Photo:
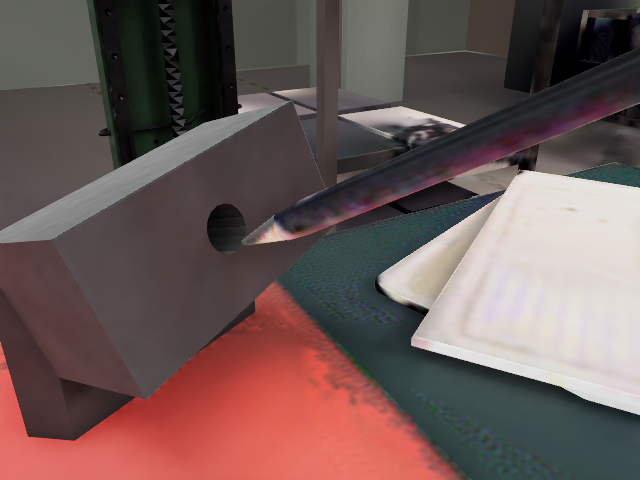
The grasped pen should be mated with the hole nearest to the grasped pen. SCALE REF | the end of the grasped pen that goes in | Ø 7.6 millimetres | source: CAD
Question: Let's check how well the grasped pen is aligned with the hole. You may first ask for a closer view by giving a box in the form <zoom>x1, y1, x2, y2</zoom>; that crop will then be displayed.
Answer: <zoom>180, 180, 330, 330</zoom>
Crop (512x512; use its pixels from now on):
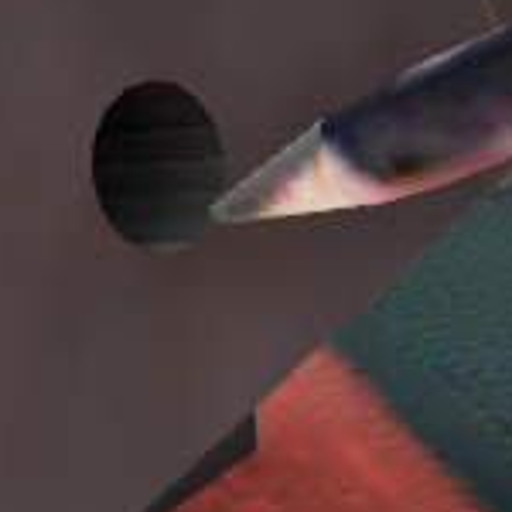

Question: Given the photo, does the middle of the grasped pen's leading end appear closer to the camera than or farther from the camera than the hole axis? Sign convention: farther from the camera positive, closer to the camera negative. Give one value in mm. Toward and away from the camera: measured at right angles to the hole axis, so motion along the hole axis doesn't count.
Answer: 1.0

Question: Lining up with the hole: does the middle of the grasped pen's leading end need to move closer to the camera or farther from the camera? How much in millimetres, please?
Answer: 1.0 mm closer
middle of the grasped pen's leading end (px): (218, 214)
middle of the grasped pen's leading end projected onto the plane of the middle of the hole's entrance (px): (173, 216)
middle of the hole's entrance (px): (160, 167)
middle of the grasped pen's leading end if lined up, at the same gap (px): (204, 163)
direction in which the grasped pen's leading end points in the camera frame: [-0.76, 0.29, 0.59]

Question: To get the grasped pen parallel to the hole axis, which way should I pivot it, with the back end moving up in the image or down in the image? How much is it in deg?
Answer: 14.8 degrees down

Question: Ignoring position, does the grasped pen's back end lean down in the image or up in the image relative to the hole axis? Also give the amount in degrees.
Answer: 14.8 degrees up

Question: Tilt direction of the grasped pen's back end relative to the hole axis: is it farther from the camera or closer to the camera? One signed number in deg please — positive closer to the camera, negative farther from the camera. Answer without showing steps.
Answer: -2.6

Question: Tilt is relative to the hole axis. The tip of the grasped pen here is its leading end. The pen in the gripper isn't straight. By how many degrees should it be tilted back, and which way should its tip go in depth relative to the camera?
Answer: 2.6°, tip away from the camera
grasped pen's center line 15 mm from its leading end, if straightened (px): (368, 207)
